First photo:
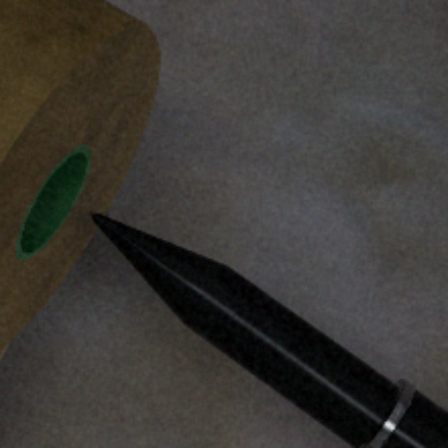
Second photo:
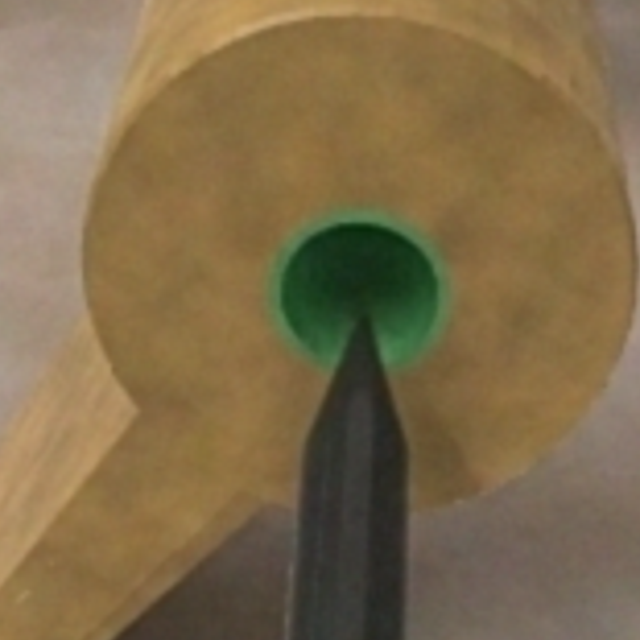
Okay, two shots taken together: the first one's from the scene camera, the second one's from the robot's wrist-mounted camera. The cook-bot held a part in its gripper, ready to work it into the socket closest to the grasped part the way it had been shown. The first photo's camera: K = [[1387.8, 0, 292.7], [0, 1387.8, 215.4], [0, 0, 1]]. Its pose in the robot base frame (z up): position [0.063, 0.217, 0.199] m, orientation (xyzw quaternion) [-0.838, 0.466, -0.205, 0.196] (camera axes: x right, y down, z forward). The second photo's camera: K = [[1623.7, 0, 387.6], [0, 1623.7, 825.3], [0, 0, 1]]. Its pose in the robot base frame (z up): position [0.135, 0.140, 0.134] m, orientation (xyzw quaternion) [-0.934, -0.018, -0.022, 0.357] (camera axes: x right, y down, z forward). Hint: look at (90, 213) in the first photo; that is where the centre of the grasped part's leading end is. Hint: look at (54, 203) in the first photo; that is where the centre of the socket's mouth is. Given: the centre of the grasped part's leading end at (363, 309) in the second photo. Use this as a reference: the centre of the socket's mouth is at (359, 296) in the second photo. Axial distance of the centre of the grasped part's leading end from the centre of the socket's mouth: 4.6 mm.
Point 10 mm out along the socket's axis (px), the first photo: (128, 245)
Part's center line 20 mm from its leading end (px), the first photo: (234, 315)
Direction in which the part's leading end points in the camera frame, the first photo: [-0.81, -0.58, -0.04]
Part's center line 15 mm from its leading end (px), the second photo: (356, 448)
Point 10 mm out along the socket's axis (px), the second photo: (356, 363)
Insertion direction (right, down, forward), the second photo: [0.02, -0.74, 0.67]
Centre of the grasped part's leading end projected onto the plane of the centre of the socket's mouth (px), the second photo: (365, 280)
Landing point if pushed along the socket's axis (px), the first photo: (56, 193)

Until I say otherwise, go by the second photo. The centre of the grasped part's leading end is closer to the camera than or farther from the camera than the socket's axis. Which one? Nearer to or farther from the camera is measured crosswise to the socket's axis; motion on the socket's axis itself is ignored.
Closer

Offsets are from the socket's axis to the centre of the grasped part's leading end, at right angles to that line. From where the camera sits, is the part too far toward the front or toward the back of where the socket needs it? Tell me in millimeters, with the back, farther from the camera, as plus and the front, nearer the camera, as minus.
-2 mm

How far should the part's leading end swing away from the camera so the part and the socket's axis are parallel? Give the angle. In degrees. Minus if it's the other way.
12

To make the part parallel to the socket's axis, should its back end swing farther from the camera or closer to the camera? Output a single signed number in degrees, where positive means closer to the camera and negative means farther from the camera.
12

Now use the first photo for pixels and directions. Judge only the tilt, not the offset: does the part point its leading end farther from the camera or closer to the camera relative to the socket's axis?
Closer

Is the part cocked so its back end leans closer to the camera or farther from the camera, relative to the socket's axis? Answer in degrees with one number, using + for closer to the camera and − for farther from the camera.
-10
